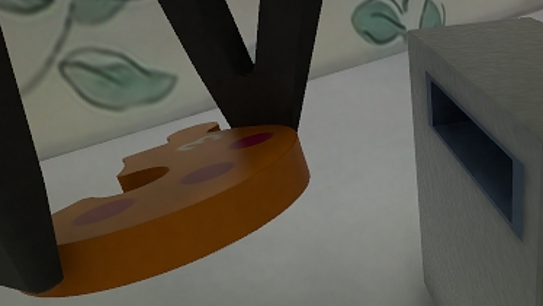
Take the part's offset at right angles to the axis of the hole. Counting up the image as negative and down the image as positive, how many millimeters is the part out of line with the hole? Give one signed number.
-1.6 mm

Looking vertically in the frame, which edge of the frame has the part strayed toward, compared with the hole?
The top edge

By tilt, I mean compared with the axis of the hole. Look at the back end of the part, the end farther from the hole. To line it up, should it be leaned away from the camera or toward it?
Toward it

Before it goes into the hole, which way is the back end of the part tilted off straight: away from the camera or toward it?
The back end is tilted 8° away from the camera.

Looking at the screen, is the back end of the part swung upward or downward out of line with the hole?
downward

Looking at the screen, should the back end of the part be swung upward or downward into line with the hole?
upward

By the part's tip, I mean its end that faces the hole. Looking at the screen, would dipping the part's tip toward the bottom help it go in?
Yes
